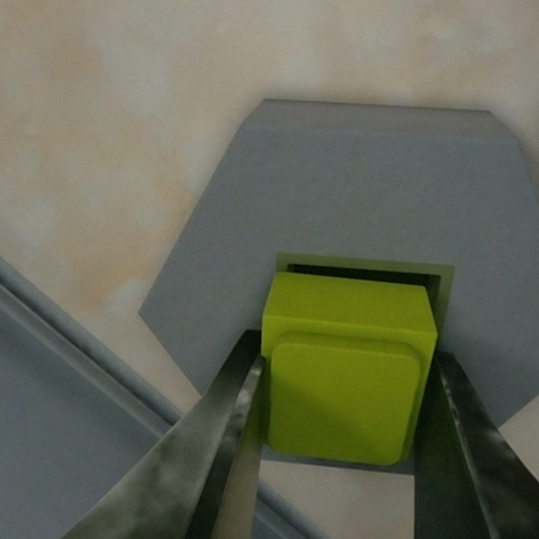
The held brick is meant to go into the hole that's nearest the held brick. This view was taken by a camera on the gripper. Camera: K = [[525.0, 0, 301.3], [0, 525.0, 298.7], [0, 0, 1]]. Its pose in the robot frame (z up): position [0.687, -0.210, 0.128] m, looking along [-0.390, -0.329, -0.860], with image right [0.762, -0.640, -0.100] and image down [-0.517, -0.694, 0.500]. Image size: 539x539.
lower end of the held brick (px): (342, 340)
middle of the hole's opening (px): (357, 333)
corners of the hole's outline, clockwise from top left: (287, 263), (441, 275), (419, 395), (284, 382)
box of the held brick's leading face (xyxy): [269, 270, 425, 403]
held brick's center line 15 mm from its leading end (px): (340, 381)
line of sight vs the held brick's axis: 33 degrees
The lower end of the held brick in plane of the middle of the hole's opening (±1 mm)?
yes
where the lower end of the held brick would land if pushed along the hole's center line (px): (342, 338)
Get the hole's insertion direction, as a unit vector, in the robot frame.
[0.00, 0.00, -1.00]
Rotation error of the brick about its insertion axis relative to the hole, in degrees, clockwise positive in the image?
+2
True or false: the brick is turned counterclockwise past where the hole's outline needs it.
False
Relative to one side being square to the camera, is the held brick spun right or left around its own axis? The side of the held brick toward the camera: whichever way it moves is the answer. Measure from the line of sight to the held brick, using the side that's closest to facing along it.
right
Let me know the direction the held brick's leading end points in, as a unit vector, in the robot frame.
[-0.03, -0.01, -1.00]
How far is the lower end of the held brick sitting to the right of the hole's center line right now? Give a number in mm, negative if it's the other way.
-3
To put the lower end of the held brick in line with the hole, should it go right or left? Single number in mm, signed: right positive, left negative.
3
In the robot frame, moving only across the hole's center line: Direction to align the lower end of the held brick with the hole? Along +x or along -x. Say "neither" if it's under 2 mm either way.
+x
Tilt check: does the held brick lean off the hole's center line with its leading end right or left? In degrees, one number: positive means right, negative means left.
-1
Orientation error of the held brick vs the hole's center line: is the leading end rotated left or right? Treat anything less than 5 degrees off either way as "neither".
neither
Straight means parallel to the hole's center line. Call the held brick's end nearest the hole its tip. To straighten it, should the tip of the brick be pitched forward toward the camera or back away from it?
The tip should be pitched forward toward the camera.
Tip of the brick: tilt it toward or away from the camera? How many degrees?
Toward, 2°
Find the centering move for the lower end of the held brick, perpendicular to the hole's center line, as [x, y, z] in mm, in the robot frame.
[3.5, -0.8, 0.0]
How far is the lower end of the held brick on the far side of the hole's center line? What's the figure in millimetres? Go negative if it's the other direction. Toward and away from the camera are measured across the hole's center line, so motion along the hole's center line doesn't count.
2
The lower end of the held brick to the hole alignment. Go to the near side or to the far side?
near side
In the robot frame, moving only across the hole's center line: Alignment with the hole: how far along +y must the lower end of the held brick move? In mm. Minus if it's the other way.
-1
